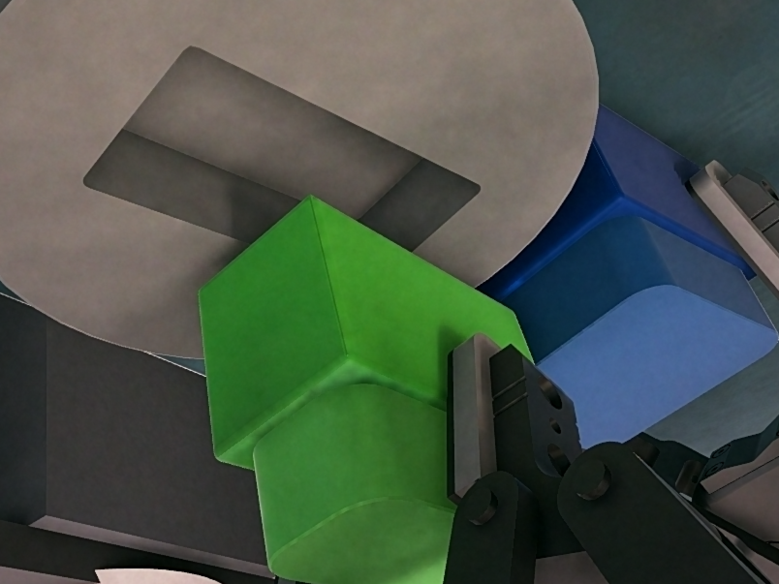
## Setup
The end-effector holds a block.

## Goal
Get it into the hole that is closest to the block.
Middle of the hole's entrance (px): (297, 186)
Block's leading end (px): (368, 301)
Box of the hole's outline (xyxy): [78, 41, 485, 286]
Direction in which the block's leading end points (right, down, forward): [-0.23, -0.74, 0.63]
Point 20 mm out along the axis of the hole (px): (317, 272)
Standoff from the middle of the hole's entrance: 5.5 mm
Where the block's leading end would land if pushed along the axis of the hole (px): (362, 280)
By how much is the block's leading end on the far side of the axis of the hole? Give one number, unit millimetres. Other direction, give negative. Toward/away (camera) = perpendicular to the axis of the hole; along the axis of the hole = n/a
33.2
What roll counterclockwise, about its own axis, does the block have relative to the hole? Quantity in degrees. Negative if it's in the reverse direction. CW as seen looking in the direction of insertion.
-7
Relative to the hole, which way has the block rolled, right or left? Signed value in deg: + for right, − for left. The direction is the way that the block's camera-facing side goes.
7
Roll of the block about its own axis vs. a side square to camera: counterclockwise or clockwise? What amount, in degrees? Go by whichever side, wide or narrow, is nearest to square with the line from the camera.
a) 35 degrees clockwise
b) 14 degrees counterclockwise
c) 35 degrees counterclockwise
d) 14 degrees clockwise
c
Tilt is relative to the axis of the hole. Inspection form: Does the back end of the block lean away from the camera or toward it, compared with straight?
The back end leans 3° toward the camera.
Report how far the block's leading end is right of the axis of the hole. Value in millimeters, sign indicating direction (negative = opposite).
7.8
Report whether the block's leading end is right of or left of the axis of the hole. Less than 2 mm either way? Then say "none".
Right
